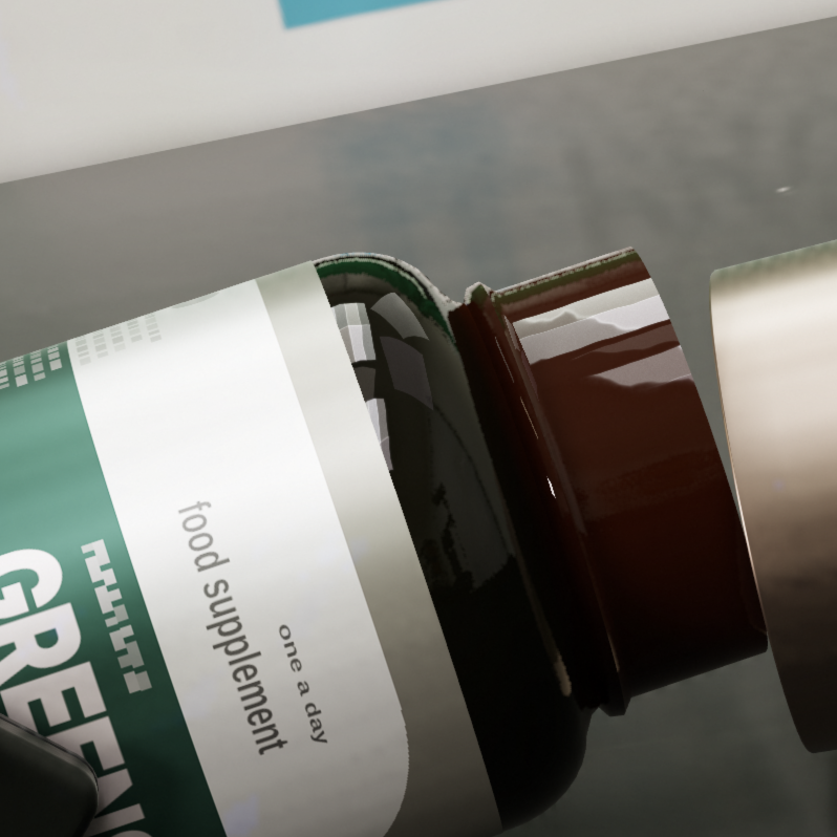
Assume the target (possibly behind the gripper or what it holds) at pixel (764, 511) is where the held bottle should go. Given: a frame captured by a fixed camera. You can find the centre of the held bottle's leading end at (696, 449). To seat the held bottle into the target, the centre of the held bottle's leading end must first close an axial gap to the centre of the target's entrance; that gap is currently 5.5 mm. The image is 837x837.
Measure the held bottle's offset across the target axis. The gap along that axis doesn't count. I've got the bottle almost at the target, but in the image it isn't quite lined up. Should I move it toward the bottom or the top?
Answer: bottom
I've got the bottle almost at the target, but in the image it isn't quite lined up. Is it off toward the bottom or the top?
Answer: top
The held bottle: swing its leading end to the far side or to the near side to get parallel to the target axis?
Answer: Near side
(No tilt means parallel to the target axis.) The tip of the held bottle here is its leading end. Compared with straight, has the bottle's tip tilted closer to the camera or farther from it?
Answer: Farther from the camera.
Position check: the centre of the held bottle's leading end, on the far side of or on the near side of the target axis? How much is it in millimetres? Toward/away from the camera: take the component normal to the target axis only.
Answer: 3 mm to the near side
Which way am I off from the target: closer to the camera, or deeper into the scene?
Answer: Closer to the camera.
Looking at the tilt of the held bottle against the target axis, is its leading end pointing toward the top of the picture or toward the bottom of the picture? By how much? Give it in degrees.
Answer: 7° up
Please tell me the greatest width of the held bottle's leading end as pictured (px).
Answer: 427
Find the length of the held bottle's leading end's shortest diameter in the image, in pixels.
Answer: 39
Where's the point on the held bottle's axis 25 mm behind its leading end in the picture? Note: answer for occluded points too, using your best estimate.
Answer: (472, 524)
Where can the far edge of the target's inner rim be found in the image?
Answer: (783, 505)
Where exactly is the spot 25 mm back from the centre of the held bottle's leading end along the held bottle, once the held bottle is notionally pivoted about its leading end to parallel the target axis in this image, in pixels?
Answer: (467, 496)
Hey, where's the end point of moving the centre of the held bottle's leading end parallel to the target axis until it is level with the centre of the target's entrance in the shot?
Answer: (746, 439)
